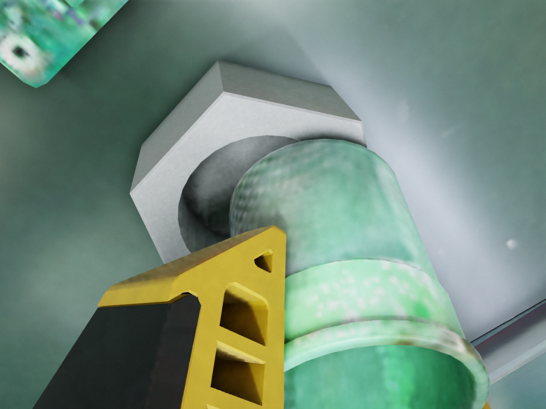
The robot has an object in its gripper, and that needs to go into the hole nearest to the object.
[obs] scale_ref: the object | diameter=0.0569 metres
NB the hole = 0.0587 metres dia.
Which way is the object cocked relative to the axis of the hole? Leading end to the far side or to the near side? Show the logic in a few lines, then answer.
If it were straight, the object would be seen about 32° from end-on
It's seen about 41° from end-on
Its rear end leans 41 - 32 = 9° to the far side, so its leading end points to the near side
=> near side
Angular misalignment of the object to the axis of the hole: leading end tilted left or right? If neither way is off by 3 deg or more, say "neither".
right
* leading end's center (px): (314, 210)
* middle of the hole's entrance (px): (264, 215)
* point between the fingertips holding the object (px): (356, 281)
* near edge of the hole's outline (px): (237, 140)
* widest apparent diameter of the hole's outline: 171 px
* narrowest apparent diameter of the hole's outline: 146 px
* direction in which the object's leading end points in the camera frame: [-0.08, -0.63, 0.78]
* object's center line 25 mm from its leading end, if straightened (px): (332, 253)
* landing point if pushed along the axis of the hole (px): (310, 201)
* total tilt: 10 deg
